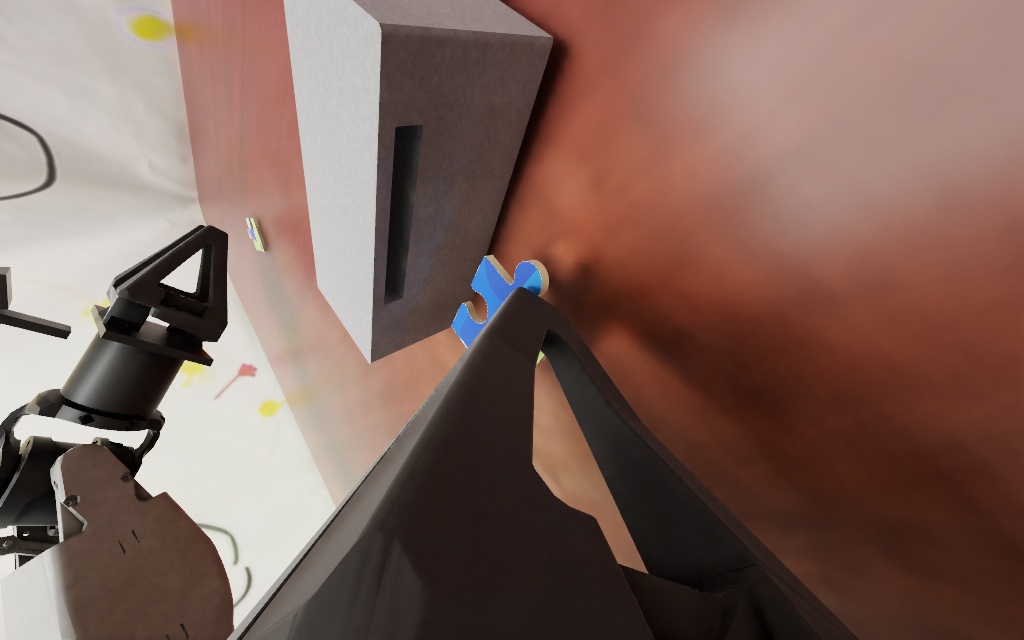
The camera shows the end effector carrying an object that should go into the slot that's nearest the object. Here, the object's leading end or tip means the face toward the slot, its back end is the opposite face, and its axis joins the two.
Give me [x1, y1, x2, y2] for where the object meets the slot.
[220, 0, 640, 420]
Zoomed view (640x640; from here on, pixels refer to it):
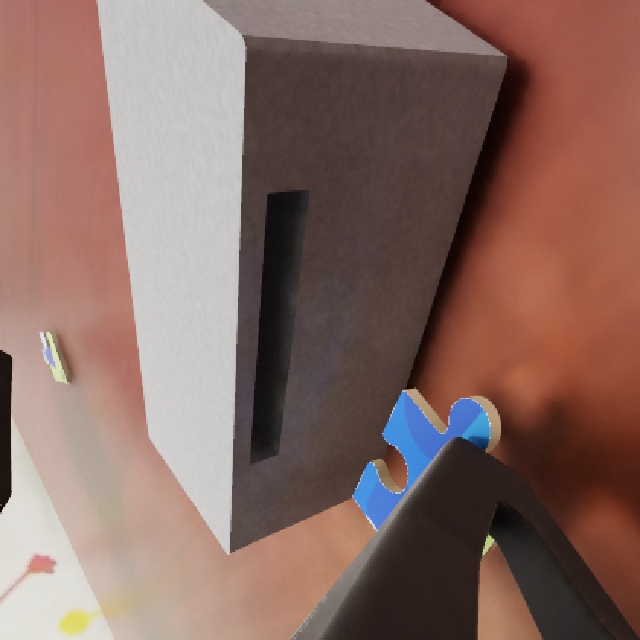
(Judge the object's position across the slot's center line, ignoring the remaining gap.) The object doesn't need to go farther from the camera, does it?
No, it doesn't.
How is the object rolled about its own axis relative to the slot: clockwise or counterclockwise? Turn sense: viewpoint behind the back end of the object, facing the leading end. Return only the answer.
Clockwise
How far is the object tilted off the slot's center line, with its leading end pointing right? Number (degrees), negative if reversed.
+3
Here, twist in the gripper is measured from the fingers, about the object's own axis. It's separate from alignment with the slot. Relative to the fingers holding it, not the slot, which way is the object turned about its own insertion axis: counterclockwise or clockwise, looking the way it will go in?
Counterclockwise
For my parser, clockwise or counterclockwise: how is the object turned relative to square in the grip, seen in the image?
counterclockwise
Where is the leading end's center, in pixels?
(380, 445)
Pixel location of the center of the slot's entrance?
(274, 352)
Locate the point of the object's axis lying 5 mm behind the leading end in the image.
(395, 465)
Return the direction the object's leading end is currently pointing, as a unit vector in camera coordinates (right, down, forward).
[-0.58, -0.74, 0.35]
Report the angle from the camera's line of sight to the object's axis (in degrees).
63
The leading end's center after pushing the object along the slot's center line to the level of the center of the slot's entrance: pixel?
(337, 396)
